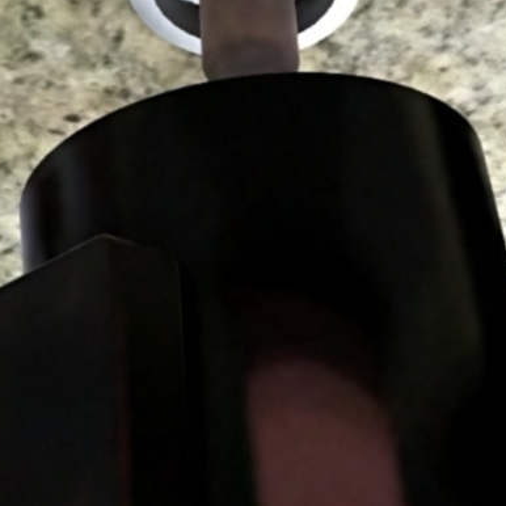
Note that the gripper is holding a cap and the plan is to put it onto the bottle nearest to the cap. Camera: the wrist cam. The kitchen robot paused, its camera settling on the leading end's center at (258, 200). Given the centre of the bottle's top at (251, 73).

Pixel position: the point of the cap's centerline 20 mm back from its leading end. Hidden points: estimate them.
(282, 367)
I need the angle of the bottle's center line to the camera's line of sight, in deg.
52
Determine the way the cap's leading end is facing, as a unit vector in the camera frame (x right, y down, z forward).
[-0.17, -0.91, 0.39]
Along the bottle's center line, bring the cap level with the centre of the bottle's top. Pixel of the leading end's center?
(249, 64)
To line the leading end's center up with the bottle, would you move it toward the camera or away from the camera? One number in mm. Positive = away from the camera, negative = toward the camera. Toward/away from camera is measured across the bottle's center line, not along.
+1.8
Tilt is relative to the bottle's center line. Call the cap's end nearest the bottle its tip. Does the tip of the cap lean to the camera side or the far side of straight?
It leans to the camera side, by 4°.
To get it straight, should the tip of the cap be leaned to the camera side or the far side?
Lean it 4° to the far side.
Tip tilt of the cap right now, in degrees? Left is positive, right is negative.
+4°
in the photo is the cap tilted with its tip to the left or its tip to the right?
left
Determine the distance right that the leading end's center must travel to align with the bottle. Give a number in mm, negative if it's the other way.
+0.2
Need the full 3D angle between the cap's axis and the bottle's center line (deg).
6
